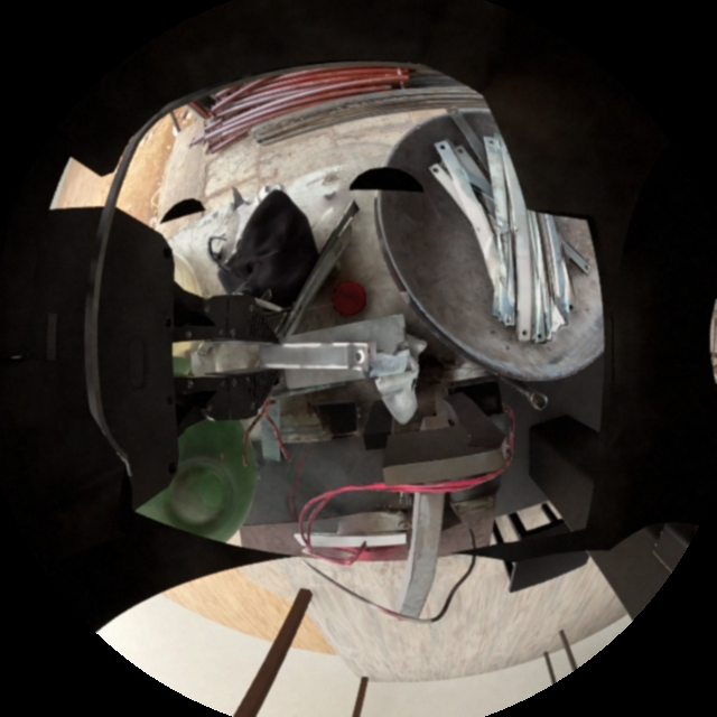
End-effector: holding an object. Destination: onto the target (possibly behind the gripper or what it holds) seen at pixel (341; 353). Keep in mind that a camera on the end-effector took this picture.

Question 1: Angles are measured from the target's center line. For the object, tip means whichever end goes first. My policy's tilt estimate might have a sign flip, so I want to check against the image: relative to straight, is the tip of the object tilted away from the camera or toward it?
The tip is tilted away from the camera.

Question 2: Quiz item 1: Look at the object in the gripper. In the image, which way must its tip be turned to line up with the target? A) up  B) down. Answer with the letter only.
B

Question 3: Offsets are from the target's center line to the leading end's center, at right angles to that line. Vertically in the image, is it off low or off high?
High

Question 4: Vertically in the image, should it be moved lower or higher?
Lower

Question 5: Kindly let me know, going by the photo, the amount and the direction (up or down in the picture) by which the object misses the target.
Up, 5.8 mm

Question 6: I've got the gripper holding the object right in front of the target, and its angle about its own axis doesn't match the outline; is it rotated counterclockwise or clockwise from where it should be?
It's rotated 9° clockwise from where it should be.

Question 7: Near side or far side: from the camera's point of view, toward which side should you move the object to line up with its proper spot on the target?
Near side

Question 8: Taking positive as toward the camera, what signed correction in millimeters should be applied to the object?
+11.8 mm
